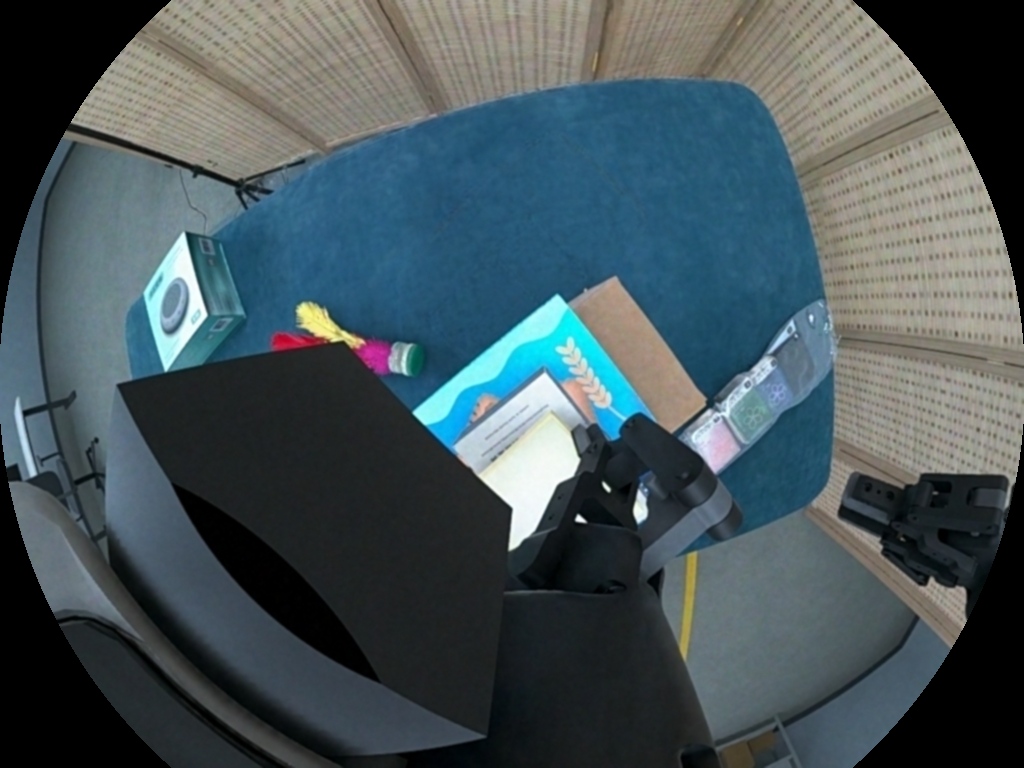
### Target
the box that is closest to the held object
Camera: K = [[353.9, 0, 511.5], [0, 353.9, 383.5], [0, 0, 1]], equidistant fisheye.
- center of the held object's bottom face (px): [550, 495]
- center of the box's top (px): [559, 483]
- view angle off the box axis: 26°
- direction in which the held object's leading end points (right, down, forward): [0.05, -0.18, 0.98]
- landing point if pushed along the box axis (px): [550, 493]
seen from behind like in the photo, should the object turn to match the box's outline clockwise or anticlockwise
clockwise
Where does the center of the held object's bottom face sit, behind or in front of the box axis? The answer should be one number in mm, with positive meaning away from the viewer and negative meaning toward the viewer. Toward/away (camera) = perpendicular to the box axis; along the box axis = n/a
6.4
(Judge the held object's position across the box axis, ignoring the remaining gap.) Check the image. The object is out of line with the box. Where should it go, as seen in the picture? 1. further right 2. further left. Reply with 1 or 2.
1
